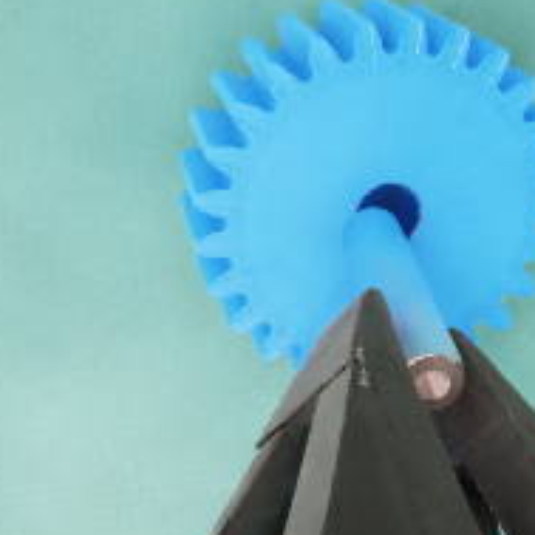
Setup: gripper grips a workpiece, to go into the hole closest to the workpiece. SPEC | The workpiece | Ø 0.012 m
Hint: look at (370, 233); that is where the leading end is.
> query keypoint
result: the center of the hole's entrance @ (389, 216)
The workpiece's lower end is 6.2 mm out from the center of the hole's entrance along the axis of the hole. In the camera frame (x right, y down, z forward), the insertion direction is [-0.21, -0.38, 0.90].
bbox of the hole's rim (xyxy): [358, 185, 420, 247]
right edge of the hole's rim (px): (420, 214)
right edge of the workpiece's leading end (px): (399, 232)
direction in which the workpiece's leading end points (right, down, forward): [-0.13, -0.50, 0.86]
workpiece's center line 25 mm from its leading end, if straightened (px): (408, 283)
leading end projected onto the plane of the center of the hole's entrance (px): (361, 222)

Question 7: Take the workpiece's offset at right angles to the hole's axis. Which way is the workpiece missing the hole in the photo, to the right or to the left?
It's missing it to the left.

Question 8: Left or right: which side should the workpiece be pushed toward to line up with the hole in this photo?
right

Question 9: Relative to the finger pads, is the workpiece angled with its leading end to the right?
no

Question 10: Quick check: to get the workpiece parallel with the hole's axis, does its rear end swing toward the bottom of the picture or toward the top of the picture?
up

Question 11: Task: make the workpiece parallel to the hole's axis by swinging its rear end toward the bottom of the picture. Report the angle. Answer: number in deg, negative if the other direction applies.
-7

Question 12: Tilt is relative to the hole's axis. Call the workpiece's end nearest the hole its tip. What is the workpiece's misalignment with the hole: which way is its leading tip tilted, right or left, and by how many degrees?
Right, 4 degrees

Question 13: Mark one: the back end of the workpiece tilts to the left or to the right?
left
